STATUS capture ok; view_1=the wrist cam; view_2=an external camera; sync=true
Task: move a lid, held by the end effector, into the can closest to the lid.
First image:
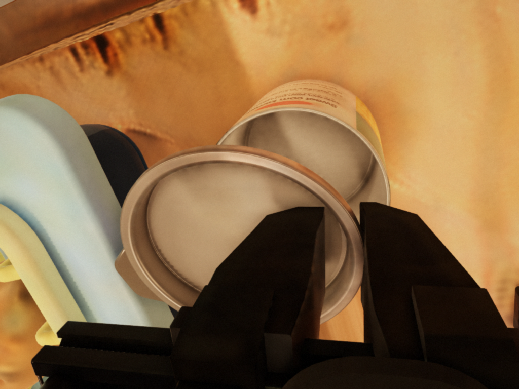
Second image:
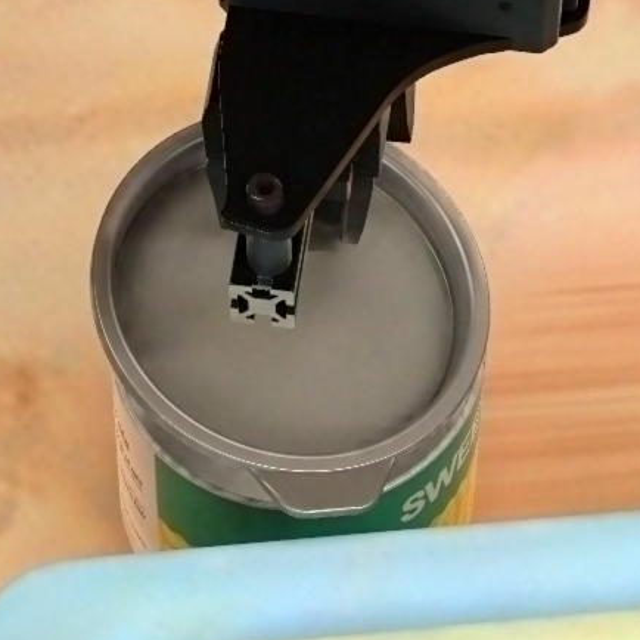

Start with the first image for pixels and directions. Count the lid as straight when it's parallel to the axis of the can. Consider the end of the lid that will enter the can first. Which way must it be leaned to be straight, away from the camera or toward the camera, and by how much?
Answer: Away from the camera, 10.2°

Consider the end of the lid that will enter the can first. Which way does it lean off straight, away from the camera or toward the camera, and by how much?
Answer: Toward the camera, 10.2°

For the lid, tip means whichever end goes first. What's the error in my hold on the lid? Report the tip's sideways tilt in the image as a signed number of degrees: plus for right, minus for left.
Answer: -4.8°

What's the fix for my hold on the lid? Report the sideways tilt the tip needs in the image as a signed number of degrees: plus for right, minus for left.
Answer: 4.8°

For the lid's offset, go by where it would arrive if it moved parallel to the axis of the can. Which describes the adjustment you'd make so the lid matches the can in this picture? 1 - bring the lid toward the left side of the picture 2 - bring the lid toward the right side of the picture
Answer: 2
